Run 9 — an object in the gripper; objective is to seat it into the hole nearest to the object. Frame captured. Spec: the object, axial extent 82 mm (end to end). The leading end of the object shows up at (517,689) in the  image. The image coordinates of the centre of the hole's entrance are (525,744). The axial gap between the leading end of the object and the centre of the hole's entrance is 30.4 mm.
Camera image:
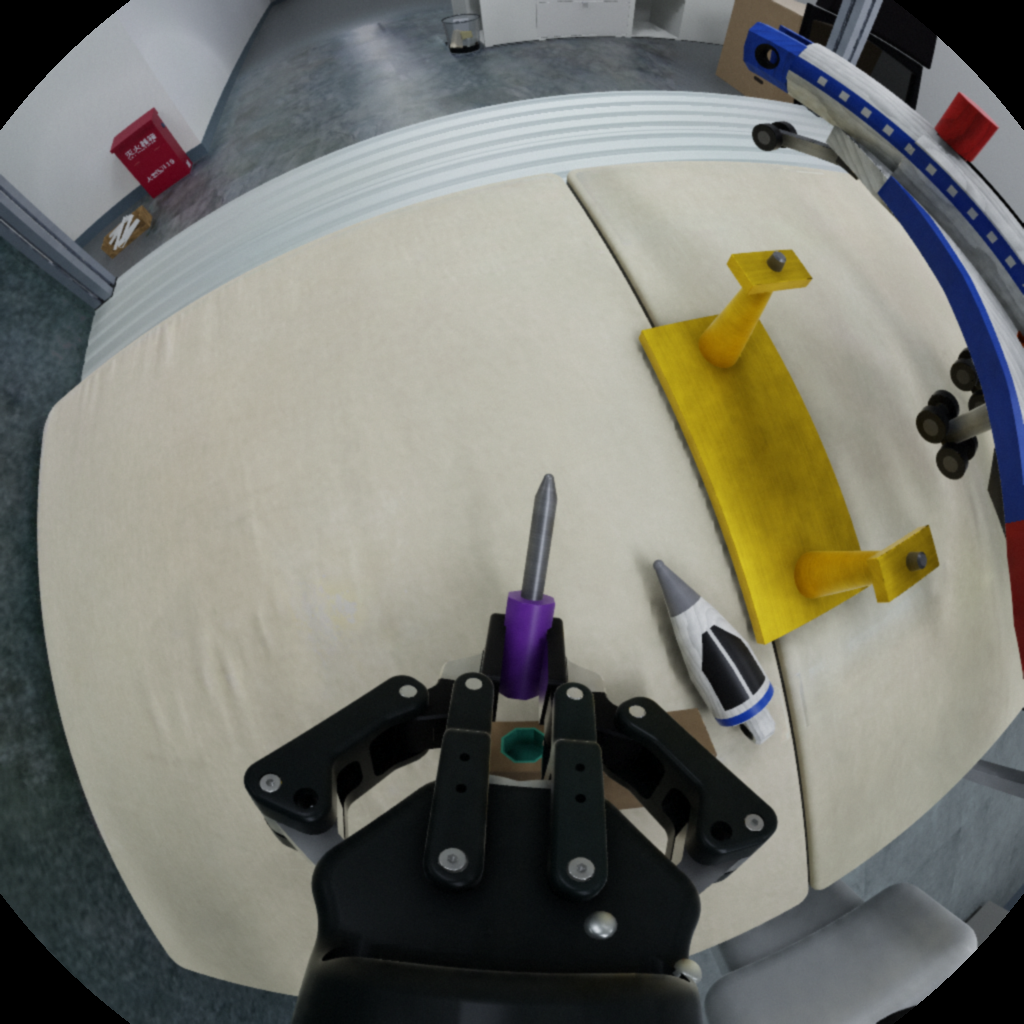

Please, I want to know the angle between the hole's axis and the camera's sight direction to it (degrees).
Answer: 41°

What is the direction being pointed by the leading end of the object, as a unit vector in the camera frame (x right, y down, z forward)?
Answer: [-0.13, 0.99, 0.09]

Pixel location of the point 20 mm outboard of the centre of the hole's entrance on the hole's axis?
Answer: (523,712)

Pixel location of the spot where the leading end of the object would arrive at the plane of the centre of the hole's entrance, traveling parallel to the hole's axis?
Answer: (520,739)

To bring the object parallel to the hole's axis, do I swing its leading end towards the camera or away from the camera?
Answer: away

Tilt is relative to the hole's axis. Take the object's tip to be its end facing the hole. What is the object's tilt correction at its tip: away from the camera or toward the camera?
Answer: The tip needs 14° away from the camera.

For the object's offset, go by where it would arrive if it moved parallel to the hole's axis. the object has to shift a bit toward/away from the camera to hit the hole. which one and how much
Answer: toward, 3 mm

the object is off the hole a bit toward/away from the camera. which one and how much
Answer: away, 3 mm

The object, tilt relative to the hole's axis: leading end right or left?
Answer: left
